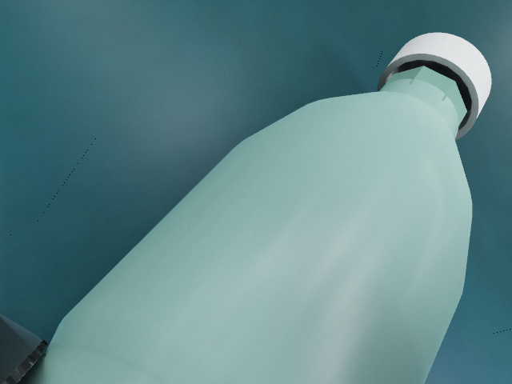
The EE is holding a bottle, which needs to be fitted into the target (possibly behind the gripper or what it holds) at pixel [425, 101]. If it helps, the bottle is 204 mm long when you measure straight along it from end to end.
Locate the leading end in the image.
(423, 105)

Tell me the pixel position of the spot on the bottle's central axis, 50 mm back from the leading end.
(353, 206)

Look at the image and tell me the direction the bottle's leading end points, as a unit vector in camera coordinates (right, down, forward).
[0.51, -0.57, 0.65]

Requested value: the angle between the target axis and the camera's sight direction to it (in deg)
34.9 degrees

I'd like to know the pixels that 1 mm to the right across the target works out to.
3.4

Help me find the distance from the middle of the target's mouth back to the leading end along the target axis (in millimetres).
3.2 mm

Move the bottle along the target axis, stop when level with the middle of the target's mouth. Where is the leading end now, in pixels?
(426, 99)

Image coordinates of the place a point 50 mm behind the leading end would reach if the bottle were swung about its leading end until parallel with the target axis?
(355, 210)

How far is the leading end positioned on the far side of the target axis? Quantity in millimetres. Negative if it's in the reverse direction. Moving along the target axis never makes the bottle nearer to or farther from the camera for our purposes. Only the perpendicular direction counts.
-0.5

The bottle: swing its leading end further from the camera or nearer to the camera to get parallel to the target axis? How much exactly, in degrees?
nearer, 0.9 degrees

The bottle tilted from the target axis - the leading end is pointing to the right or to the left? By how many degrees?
right, 0.8 degrees
